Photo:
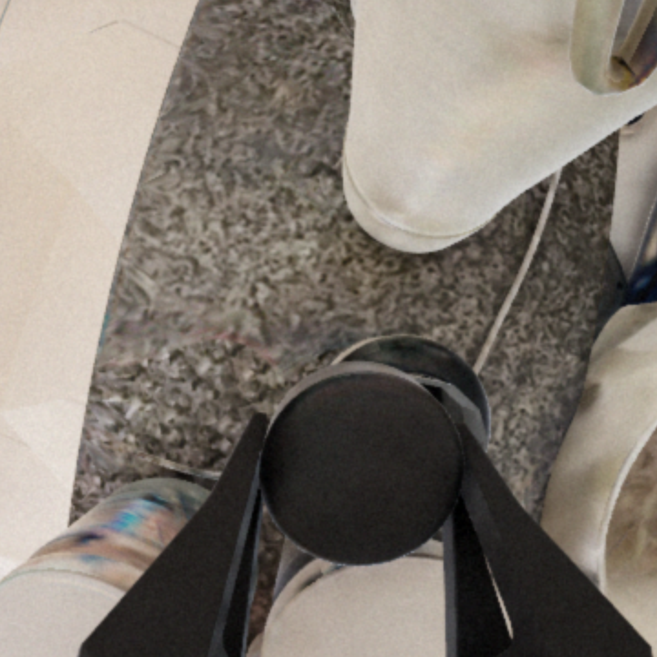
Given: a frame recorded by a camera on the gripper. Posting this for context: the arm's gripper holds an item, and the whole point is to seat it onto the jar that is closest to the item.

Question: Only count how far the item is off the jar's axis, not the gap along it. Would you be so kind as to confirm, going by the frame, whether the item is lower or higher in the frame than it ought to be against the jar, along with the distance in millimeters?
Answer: Higher, 3 mm

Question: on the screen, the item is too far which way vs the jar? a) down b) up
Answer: b

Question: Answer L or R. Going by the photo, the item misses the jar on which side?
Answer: L

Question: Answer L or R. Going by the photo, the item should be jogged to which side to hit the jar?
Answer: R

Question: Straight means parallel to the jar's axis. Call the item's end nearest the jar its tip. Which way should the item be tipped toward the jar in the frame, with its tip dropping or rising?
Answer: dropping

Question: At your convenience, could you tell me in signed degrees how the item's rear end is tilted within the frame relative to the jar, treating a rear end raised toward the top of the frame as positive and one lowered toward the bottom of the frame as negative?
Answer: -5.2°
